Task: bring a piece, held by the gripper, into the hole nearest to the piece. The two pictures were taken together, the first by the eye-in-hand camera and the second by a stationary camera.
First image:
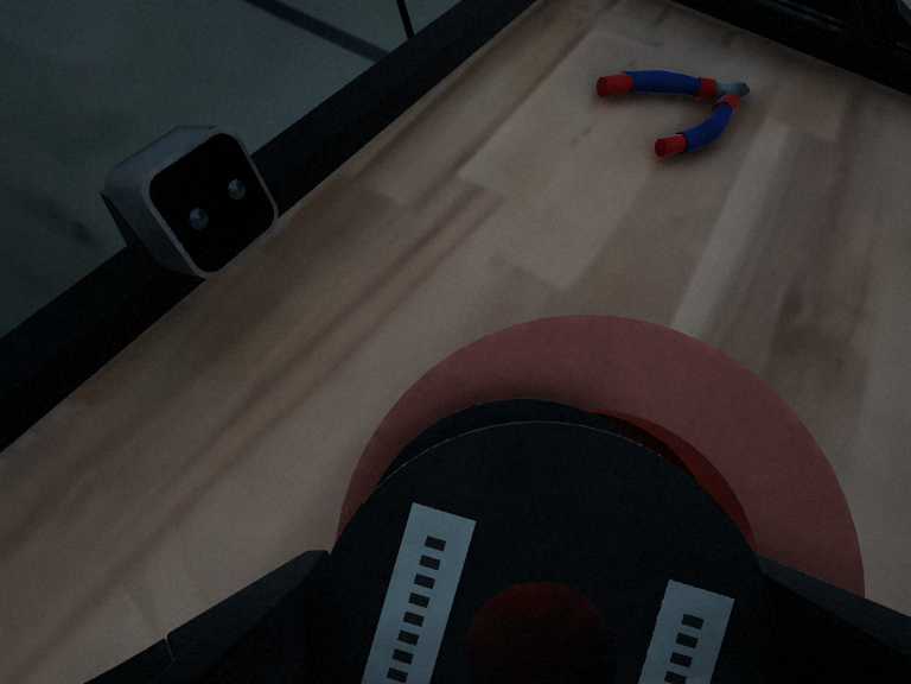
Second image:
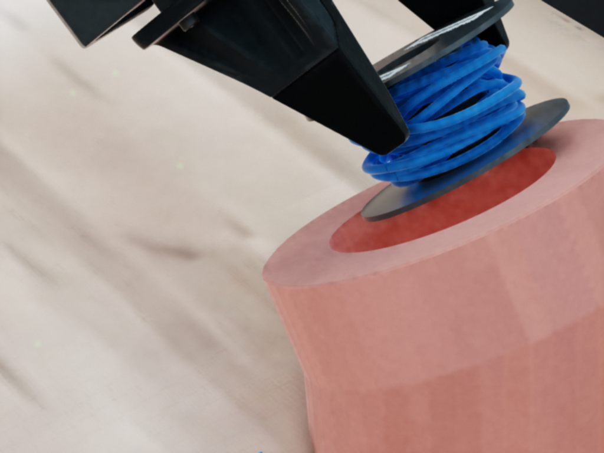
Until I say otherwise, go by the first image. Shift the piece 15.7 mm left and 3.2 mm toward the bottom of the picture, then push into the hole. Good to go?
No. That move goes the wrong way. Tilt the piece's tail end 8.1° toward the top of the picture, pivoting on its leading end. Move the piece 15.7 mm right and 3.2 mm toward the bottom of the picture. Then slide it straight in.
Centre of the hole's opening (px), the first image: [592, 574]
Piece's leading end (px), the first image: [522, 563]
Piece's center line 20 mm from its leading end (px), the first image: [530, 606]
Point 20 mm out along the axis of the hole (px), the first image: [612, 602]
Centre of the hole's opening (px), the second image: [441, 198]
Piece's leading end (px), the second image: [465, 161]
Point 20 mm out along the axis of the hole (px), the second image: [416, 137]
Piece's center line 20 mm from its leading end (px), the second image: [433, 104]
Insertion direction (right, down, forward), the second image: [0.38, 0.90, 0.21]
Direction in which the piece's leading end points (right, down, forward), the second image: [0.49, 0.86, 0.14]
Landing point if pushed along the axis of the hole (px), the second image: [471, 177]
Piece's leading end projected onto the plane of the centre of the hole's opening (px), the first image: [521, 558]
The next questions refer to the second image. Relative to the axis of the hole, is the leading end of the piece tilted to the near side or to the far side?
Near side
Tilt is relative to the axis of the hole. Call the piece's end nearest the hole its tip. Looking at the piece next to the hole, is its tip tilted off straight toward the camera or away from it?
Its tip is tilted off toward the camera.
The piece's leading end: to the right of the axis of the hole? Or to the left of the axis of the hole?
Right
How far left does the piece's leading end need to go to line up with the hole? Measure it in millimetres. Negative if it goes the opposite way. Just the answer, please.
+10.9
